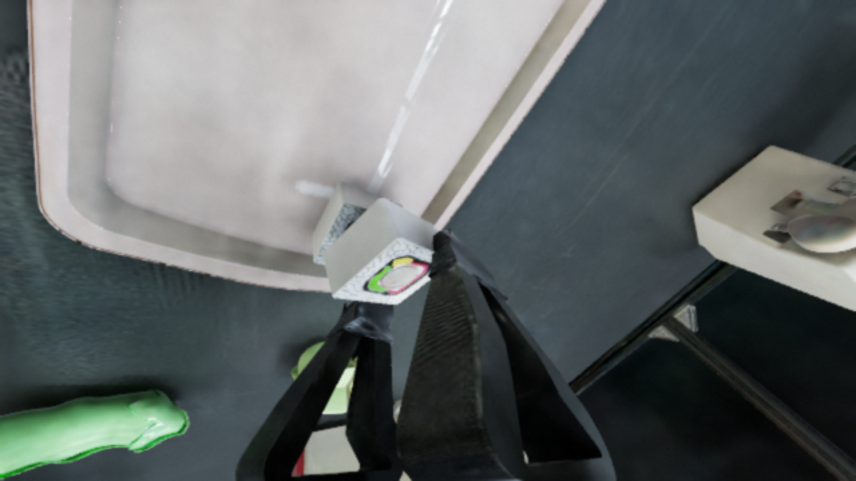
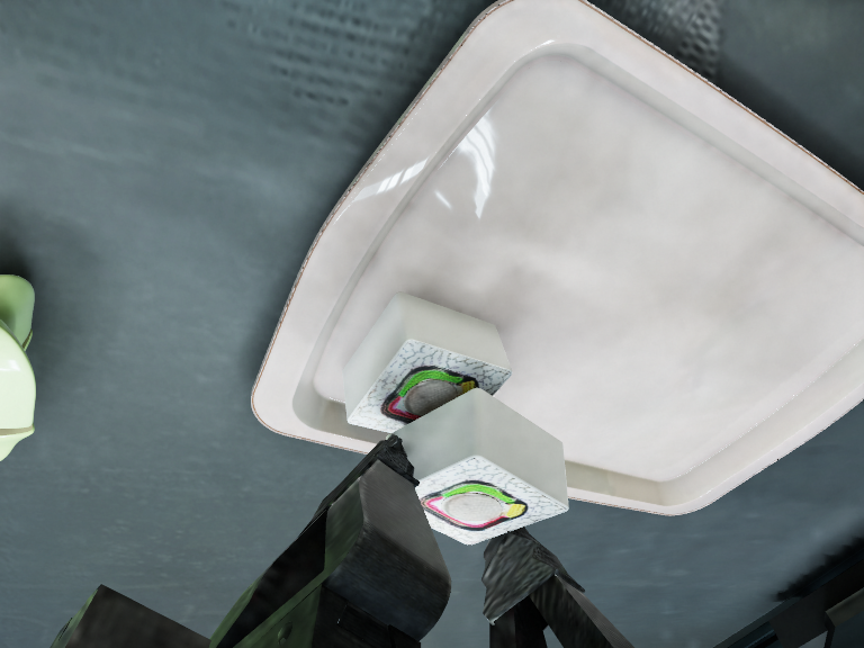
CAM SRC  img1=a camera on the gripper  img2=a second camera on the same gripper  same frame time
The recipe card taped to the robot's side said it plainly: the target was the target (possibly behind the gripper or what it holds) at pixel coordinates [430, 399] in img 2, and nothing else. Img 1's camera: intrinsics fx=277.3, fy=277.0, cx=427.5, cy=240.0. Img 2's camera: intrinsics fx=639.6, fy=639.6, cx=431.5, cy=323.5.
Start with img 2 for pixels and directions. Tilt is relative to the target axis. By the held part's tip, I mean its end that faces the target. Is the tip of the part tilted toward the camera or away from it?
toward
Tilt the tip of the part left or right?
Left
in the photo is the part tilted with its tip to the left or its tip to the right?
right
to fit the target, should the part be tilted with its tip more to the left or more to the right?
left
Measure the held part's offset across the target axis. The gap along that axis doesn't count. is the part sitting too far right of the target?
yes
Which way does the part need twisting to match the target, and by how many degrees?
Counterclockwise, 12°
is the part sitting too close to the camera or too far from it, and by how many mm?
too far from the camera, 8.7 mm
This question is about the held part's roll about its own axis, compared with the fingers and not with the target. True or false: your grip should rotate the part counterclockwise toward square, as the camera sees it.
True
